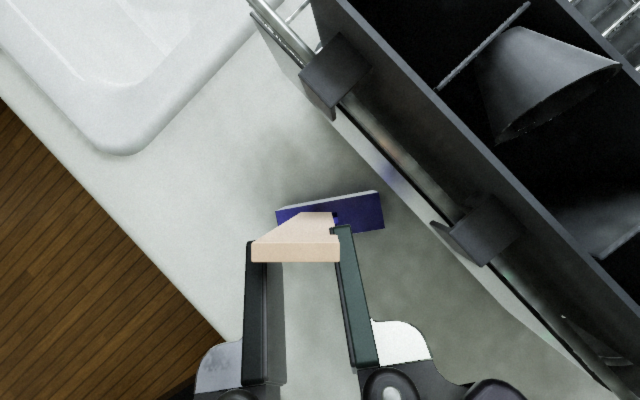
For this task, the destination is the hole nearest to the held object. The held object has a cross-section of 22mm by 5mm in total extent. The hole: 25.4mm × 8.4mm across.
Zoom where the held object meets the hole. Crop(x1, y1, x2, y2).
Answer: crop(260, 180, 360, 280)
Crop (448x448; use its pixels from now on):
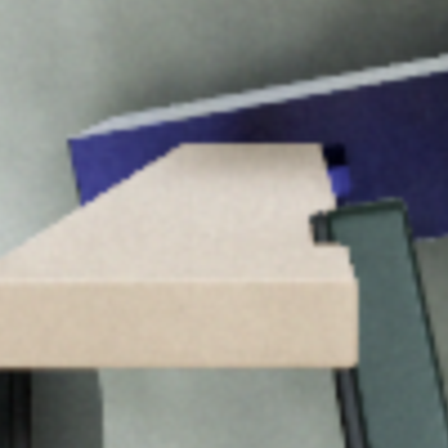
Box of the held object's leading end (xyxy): [182, 142, 320, 174]
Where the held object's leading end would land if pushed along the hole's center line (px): (255, 152)
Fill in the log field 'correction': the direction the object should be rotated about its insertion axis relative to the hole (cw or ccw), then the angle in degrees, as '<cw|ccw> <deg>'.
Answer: ccw 10
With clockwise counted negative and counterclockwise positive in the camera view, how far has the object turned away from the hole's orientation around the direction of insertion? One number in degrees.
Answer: -10°
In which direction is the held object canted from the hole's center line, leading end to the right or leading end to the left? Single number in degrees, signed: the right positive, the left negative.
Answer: -3
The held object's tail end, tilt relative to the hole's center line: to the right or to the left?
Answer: Right
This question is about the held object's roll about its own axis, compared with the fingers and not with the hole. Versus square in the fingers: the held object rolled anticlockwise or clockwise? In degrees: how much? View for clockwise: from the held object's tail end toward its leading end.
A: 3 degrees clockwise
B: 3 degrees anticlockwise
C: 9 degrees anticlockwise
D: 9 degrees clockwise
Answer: D
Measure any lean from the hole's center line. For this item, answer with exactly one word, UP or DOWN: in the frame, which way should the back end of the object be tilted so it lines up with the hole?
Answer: DOWN
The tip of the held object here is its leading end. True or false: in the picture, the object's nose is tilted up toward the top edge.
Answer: False
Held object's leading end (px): (251, 159)
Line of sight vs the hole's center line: 10 degrees
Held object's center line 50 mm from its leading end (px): (234, 187)
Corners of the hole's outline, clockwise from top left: (193, 170), (343, 143), (352, 193), (202, 219)
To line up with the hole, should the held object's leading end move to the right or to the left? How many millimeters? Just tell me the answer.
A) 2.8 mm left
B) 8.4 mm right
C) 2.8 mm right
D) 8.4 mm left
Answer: C
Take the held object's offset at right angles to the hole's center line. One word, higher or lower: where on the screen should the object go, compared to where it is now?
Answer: lower
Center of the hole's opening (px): (272, 181)
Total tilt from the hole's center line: 5 degrees
